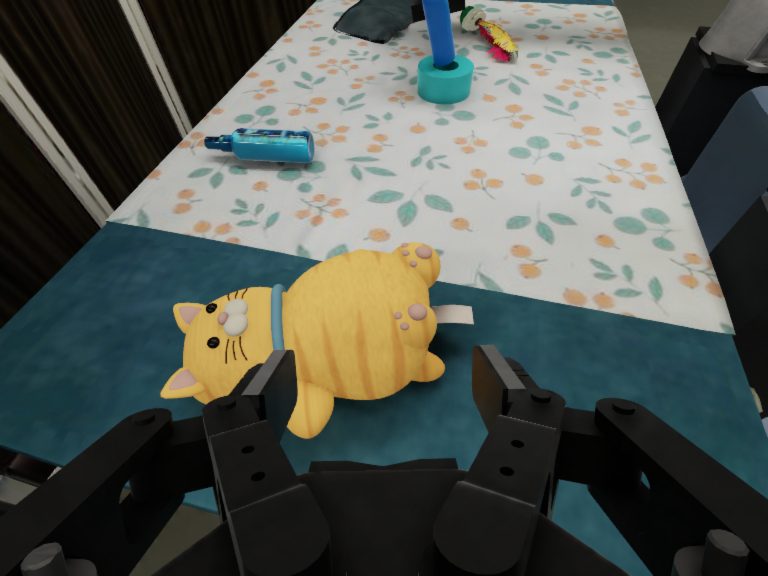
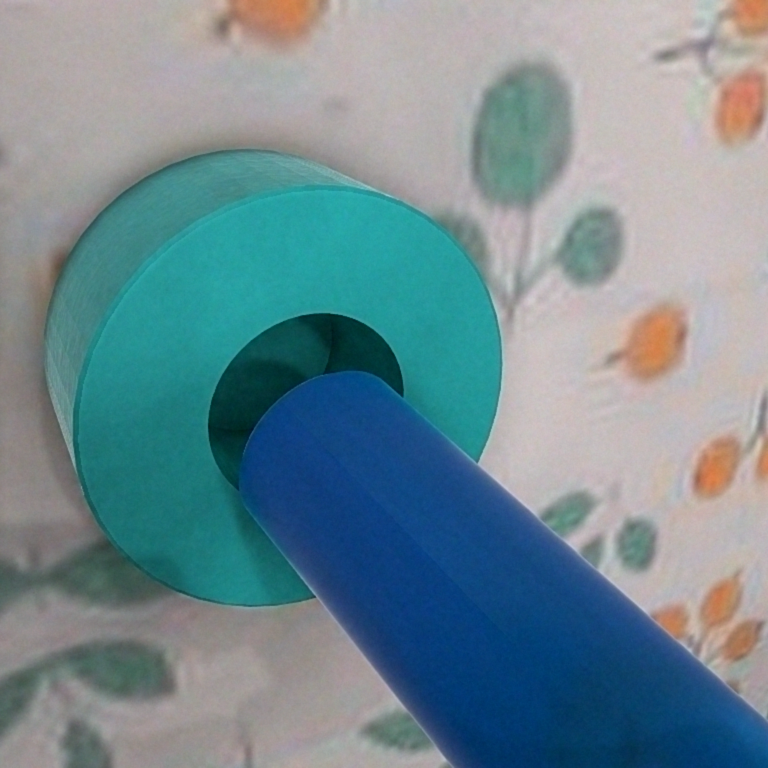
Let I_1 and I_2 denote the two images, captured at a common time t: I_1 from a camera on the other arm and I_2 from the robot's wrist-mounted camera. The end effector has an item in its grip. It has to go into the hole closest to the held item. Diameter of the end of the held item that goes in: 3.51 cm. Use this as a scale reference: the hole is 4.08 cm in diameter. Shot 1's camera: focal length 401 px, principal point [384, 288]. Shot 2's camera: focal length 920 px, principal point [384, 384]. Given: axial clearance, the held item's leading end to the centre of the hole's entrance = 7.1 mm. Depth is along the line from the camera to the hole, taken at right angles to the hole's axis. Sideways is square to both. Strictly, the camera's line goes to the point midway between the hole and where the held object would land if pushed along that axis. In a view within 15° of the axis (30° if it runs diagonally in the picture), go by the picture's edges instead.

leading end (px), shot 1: [444, 59]
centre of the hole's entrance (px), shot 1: [445, 65]
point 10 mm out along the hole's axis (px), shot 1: [446, 58]
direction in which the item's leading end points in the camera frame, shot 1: [0.28, 0.49, 0.82]
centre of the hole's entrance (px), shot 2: [310, 413]
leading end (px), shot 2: [314, 442]
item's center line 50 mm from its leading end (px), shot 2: [485, 623]
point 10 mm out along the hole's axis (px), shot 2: [329, 434]
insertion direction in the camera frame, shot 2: [-0.43, -0.37, 0.83]
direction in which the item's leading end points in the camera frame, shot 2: [-0.58, -0.52, 0.63]
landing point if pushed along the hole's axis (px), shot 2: [300, 427]
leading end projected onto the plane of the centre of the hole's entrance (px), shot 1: [444, 64]

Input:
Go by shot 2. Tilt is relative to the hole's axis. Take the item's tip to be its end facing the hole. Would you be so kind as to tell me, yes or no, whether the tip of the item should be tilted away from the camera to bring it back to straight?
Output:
Yes

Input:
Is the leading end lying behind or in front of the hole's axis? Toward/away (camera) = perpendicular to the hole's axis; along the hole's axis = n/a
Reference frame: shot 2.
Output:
behind

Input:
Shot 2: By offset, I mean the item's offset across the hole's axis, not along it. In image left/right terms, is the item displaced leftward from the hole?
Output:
Yes

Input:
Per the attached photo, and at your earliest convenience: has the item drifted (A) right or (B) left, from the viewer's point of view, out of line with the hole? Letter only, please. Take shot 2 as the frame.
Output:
B

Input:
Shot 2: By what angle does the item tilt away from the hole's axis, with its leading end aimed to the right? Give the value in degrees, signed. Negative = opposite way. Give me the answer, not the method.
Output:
-1

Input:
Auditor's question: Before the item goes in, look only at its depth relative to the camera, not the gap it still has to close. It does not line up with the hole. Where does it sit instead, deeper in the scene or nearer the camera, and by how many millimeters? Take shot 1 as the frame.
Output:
Deeper in the scene, 2.3 mm

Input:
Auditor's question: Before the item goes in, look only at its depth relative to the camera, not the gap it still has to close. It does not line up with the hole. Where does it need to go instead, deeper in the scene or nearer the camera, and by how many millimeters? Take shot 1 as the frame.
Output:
Nearer the camera, 2.3 mm
